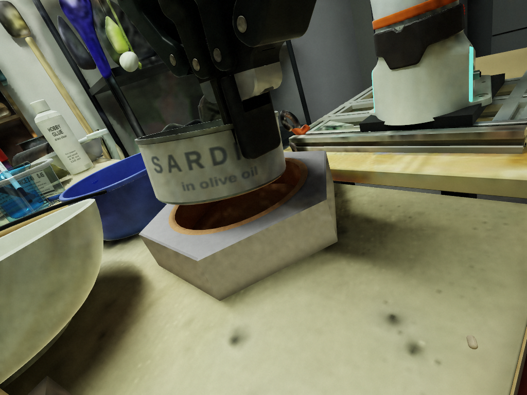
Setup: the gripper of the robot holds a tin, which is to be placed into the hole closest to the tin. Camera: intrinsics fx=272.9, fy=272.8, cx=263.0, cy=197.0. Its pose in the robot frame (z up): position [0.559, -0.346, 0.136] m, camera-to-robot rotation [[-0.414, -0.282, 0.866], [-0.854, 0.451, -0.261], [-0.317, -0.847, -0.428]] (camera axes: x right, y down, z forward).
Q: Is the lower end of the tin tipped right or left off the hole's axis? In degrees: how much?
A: Left, 9 degrees
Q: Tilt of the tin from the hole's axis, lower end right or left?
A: Left
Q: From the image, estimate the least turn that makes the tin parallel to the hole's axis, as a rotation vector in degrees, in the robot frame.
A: [-10, -3, 0]
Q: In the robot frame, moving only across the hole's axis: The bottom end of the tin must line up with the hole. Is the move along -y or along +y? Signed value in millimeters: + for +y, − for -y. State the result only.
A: -5.2
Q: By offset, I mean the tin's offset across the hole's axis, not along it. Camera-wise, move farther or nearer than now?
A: Nearer
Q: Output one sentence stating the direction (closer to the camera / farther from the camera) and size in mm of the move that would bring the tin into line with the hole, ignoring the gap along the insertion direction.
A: Move it 4.2 mm closer to the camera.
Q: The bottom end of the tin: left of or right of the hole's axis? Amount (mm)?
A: Left, 6.1 mm
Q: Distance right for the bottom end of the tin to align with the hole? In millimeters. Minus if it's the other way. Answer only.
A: 6.1
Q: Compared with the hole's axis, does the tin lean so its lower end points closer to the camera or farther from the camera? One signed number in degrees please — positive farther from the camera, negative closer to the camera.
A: -5
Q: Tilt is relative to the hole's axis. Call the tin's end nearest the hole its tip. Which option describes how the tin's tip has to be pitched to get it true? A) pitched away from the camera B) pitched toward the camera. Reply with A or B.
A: A
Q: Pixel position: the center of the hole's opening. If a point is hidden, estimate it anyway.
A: [237, 189]
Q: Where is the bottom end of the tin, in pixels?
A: [222, 180]
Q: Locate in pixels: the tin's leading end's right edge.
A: [283, 165]
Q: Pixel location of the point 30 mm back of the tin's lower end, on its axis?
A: [211, 132]
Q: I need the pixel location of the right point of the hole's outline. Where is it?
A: [296, 164]
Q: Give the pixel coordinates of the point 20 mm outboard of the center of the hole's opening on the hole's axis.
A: [225, 160]
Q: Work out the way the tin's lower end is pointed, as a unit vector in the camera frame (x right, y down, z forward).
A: [0.18, 0.93, 0.33]
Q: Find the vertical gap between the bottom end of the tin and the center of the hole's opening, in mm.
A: 7.8 mm
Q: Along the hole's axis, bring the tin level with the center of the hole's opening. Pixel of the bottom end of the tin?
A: [227, 190]
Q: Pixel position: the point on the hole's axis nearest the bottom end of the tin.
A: [232, 178]
